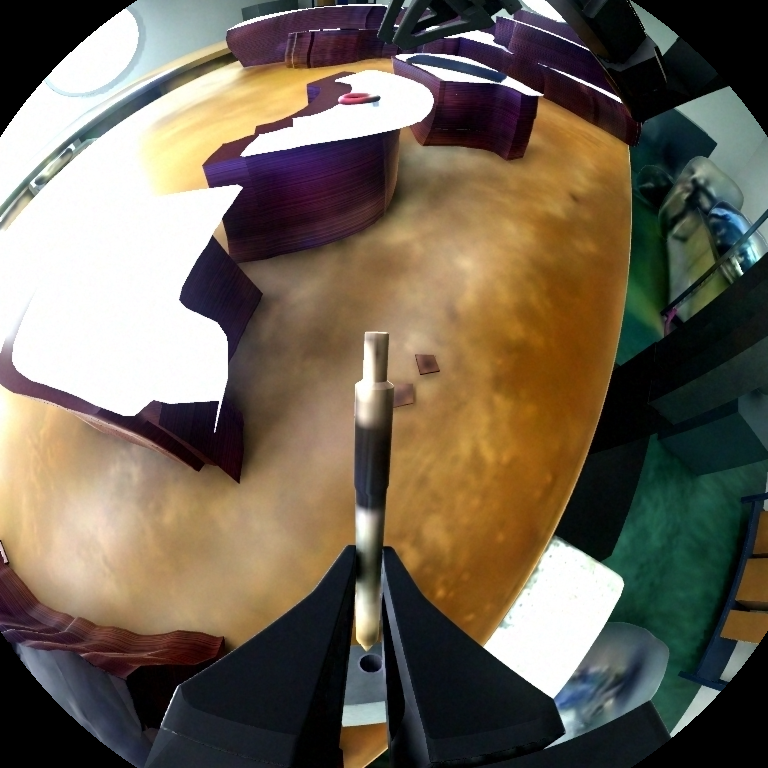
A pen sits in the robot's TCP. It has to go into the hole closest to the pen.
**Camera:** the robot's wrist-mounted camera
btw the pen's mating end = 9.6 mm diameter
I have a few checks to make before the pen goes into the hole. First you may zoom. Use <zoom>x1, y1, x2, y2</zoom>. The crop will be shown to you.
<zoom>320, 620, 420, 720</zoom>
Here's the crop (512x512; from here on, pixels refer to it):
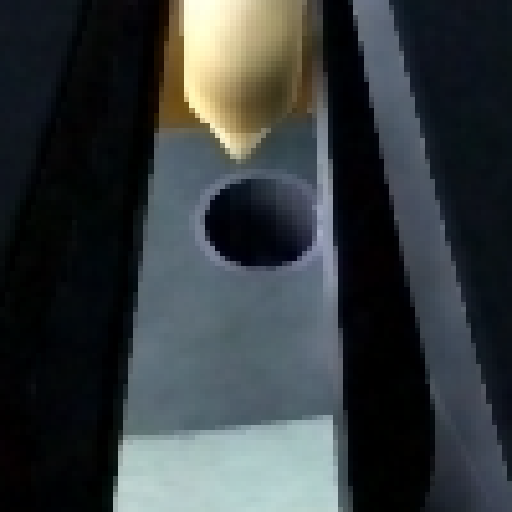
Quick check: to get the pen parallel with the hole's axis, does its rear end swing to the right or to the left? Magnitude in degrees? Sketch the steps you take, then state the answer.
Leading end at (239, 156)
20 mm back along its center line: (242, 50)
If it were straight, that would be at (239, 50)
The difference has a component of 3.1 px to the right
At about 12.26 px/mm, that's 3.1 / 12.26 = 0.3 mm
Its rear end leans asin(0.3 / 20) = 1° that way, so its leading end points to the left
Answer: left, 1°
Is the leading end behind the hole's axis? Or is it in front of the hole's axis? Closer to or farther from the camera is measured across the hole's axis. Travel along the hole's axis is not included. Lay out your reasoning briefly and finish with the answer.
Leading end at (239, 156), hole at (261, 222)
Gap along the axis ≈ 2.5 mm
Pushed straight in, it lands at (239, 168)
Its miss has a component of 54.2 px away from the viewer
Scale that way ≈ 8.75 px/mm
Offset = 54.2 / 8.75 = 6.2 mm
Answer: behind
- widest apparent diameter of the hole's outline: 116 px
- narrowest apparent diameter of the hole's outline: 90 px
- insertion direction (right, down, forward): [-0.03, 0.97, 0.22]
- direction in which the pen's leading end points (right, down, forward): [-0.04, 0.97, 0.22]
